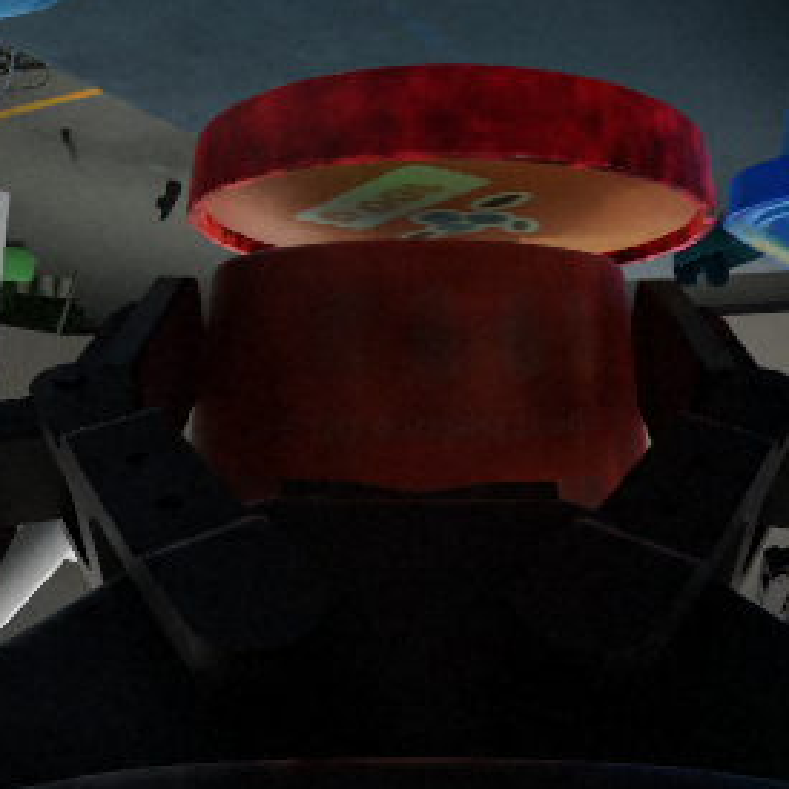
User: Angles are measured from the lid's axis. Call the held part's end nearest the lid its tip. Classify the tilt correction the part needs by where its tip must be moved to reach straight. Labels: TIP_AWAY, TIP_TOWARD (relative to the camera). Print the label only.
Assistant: TIP_AWAY
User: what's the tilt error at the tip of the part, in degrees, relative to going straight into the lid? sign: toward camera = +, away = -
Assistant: +2°
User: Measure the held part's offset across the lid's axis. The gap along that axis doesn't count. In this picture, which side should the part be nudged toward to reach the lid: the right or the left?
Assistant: It should be nudged toward the right.
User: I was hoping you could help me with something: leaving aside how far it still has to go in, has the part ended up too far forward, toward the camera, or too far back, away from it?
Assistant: forward
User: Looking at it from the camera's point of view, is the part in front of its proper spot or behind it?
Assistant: front
